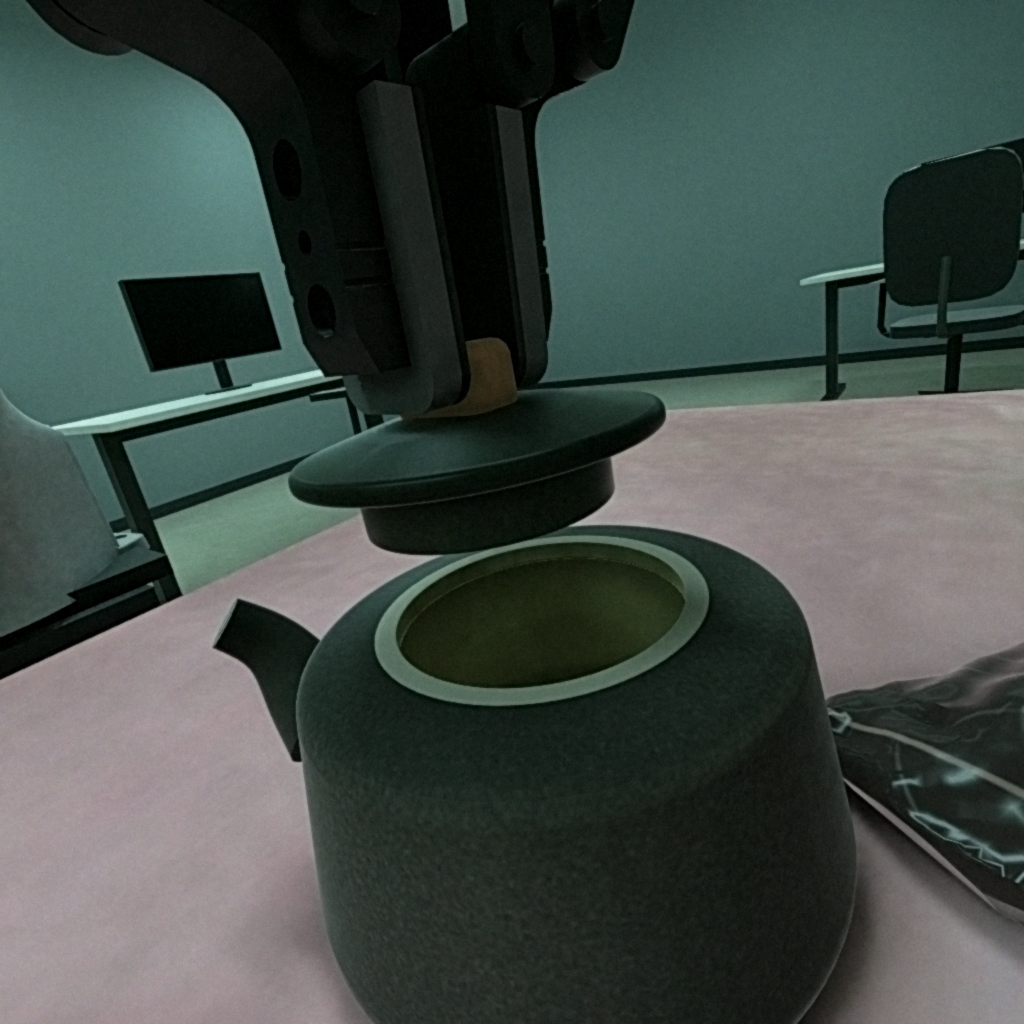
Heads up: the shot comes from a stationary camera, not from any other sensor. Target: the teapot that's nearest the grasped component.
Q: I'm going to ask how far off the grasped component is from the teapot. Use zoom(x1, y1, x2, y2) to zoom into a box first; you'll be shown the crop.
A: zoom(210, 310, 820, 920)
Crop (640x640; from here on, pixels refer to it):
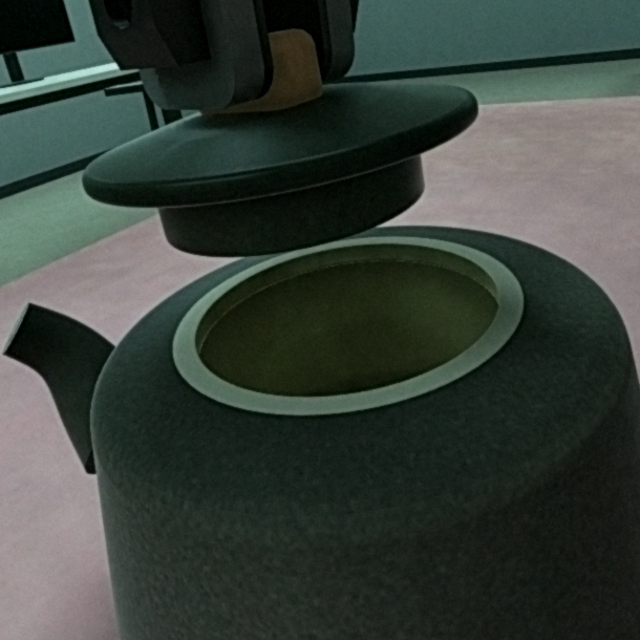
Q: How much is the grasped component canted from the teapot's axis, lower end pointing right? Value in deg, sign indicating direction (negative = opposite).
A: 1
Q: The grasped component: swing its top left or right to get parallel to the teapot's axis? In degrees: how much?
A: 1° right
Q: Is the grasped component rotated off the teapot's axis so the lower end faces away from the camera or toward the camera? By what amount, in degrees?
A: 1° toward
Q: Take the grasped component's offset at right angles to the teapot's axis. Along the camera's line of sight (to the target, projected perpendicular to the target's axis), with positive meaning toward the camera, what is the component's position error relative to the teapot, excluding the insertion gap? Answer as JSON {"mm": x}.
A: {"mm": -1.6}
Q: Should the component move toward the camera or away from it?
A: toward
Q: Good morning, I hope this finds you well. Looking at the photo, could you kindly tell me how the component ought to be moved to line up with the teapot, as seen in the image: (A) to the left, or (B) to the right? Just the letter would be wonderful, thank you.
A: B
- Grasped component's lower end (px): [295, 205]
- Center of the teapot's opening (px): [343, 302]
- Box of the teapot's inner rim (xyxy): [193, 243, 499, 395]
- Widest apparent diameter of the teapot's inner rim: 309 px
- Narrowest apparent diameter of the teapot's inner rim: 144 px
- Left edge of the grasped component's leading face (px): [167, 230]
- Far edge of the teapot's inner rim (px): [330, 248]
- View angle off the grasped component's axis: 74°
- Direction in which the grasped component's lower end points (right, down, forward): [0.18, 0.94, 0.30]
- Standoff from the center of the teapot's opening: 18.1 mm
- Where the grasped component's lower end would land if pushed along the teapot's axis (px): [314, 304]
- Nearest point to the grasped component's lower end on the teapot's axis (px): [325, 202]
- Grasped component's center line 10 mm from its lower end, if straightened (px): [283, 145]
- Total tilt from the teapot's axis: 1°
